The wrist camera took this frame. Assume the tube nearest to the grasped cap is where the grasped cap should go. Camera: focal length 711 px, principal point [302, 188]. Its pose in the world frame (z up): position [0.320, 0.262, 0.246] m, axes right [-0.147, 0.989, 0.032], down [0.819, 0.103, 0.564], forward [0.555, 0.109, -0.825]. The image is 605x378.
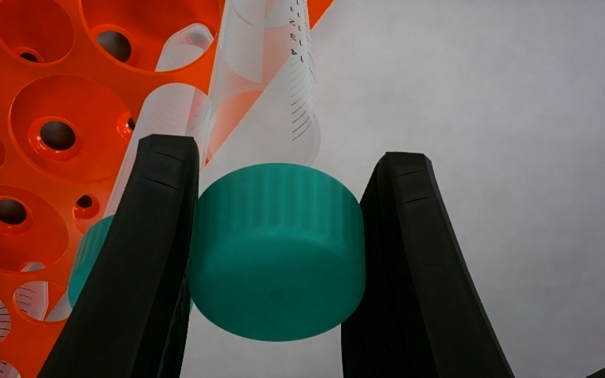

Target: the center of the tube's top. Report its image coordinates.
[261, 139]
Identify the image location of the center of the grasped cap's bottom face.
[277, 226]
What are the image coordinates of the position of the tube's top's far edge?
[261, 188]
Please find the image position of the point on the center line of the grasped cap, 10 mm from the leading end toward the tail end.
[277, 289]
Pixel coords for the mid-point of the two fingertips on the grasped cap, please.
[280, 179]
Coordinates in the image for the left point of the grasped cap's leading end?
[191, 224]
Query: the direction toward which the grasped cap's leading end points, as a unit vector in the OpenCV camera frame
[-0.02, -0.68, 0.73]
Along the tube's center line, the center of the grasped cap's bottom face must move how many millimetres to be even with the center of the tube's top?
16 mm
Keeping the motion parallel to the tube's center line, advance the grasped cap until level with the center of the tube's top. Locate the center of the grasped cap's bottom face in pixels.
[277, 156]
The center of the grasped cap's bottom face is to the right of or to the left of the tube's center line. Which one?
Right
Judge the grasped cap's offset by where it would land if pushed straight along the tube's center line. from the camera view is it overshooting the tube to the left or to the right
to the right
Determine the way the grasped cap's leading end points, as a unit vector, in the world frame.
[-0.15, -0.01, -0.99]
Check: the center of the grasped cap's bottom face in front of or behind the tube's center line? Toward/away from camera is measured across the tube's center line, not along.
Behind
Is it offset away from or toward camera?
Away
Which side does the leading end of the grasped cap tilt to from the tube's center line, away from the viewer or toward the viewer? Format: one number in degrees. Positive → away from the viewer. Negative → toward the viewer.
-8.5
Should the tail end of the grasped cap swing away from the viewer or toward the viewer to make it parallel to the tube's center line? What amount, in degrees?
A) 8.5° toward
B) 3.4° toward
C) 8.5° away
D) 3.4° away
A
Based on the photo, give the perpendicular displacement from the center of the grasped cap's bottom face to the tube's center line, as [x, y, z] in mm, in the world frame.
[-2.6, -2.6, 0.0]
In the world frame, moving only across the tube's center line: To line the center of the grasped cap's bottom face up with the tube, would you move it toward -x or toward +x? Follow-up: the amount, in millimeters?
-x, 3 mm
